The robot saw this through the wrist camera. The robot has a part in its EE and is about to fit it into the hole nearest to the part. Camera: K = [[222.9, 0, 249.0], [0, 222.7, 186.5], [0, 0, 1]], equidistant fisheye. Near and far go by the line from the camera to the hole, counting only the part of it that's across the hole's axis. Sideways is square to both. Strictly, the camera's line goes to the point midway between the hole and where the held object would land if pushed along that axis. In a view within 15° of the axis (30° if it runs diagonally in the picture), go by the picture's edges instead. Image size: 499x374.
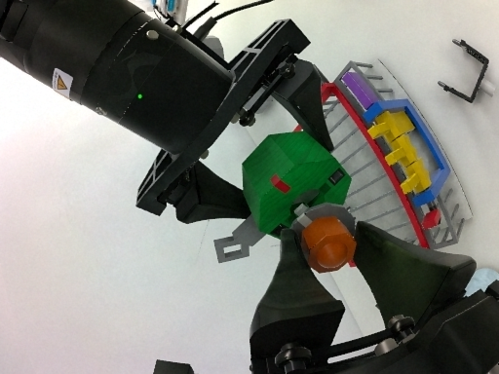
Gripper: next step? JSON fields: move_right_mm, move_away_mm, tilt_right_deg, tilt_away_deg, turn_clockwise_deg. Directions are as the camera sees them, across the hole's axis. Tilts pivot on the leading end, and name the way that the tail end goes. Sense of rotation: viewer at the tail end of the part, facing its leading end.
{"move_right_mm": 2.2, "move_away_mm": -3.3, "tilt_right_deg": 4, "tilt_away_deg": 20, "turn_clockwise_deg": 0}
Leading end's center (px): (315, 221)
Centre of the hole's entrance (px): (307, 204)
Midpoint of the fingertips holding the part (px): (323, 238)
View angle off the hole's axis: 53°
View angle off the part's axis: 37°
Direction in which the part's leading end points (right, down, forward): [-0.03, -0.40, 0.92]
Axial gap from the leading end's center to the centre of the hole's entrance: 12.4 mm
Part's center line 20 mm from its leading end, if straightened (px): (331, 245)
